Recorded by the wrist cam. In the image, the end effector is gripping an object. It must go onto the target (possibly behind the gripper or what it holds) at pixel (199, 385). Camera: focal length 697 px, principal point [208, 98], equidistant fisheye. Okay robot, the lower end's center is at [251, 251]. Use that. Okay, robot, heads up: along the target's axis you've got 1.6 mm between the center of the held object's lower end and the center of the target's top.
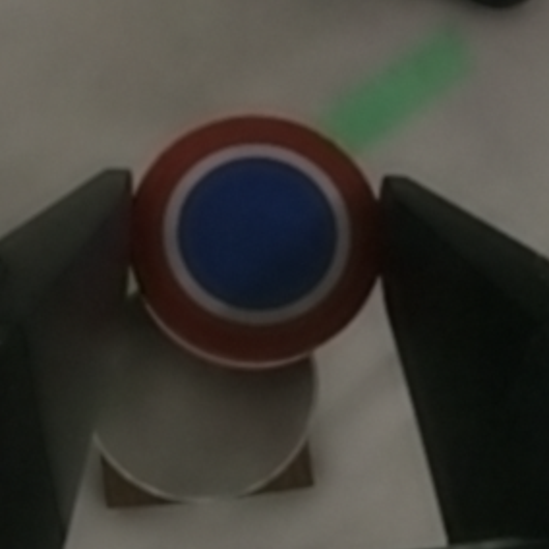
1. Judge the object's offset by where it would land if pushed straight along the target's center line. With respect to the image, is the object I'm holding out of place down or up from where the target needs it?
up
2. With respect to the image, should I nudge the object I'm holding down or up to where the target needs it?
down
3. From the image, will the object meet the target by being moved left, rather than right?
Yes
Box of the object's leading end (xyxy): [133, 143, 366, 368]
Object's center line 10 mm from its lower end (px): [256, 236]
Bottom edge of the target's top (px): [199, 504]
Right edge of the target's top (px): [320, 383]
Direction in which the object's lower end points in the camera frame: [-0.02, 0.44, 0.90]
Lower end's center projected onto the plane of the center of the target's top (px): [250, 253]
